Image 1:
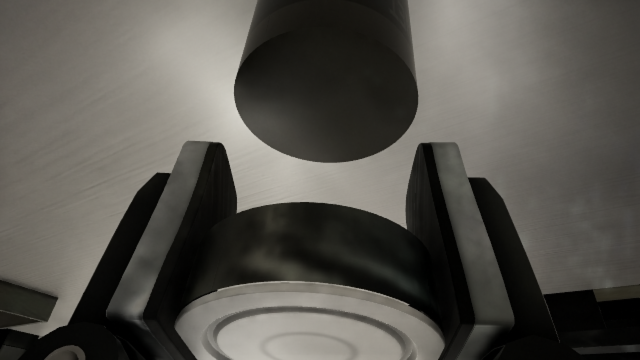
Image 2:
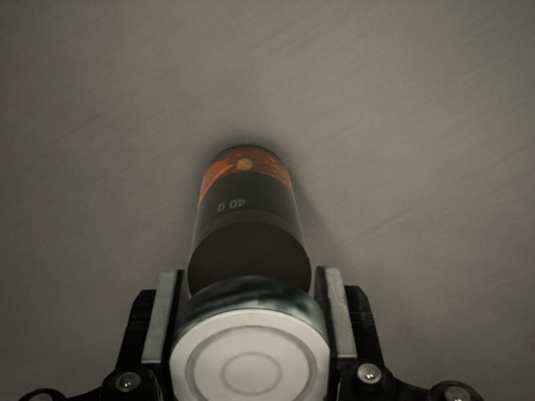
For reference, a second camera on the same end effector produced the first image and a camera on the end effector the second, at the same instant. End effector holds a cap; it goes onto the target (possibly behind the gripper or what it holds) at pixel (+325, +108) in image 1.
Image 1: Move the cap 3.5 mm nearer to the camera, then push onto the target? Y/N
No. Tilt the cap's rear end 8° further from the camera, pivoting on its leading end. Then make that move, and guide it straight on.
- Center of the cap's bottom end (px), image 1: [314, 275]
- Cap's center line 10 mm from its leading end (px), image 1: [310, 333]
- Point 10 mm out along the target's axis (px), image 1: [322, 142]
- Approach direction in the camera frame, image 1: [0.06, -0.82, 0.57]
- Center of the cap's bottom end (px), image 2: [250, 337]
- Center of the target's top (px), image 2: [249, 277]
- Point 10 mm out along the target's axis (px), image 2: [250, 294]
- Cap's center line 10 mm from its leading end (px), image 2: [251, 366]
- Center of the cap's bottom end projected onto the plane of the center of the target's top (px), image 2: [248, 268]
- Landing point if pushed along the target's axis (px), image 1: [326, 119]

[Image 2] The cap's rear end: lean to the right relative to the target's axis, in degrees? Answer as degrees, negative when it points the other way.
-1
